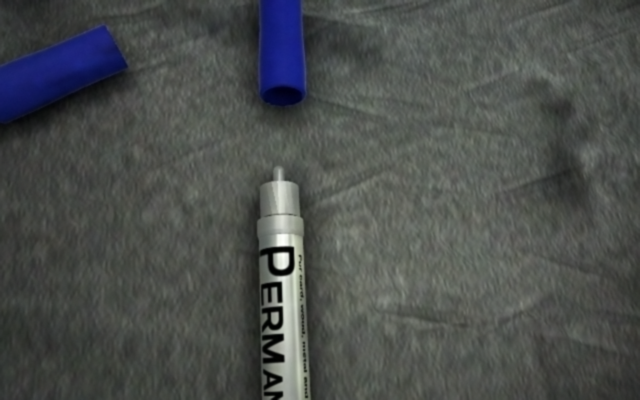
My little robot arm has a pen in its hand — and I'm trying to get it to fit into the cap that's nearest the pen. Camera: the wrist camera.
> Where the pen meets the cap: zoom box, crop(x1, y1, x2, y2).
crop(190, 50, 450, 310)
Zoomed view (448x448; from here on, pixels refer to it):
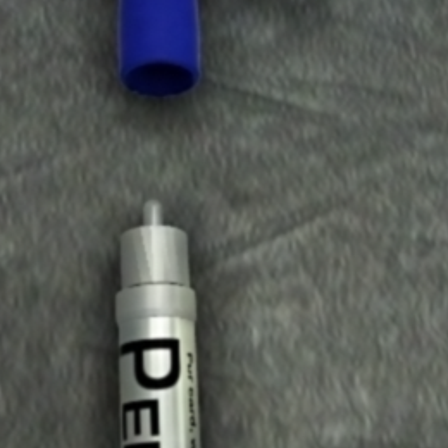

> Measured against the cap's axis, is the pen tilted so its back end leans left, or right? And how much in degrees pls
1 deg right

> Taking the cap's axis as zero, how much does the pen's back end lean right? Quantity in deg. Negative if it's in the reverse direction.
1

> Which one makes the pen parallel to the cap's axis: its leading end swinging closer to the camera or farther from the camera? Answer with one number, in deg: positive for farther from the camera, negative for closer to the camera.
-3

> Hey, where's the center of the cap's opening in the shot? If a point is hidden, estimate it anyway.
[159, 80]

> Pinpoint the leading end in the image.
[152, 200]

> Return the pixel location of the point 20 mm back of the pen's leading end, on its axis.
[155, 298]

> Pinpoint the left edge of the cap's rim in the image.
[124, 80]

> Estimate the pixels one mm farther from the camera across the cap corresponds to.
2.3

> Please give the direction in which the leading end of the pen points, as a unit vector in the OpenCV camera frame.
[-0.06, -0.95, 0.31]

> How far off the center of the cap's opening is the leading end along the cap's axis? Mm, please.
26 mm

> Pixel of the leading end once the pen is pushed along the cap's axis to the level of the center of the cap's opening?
[150, 80]
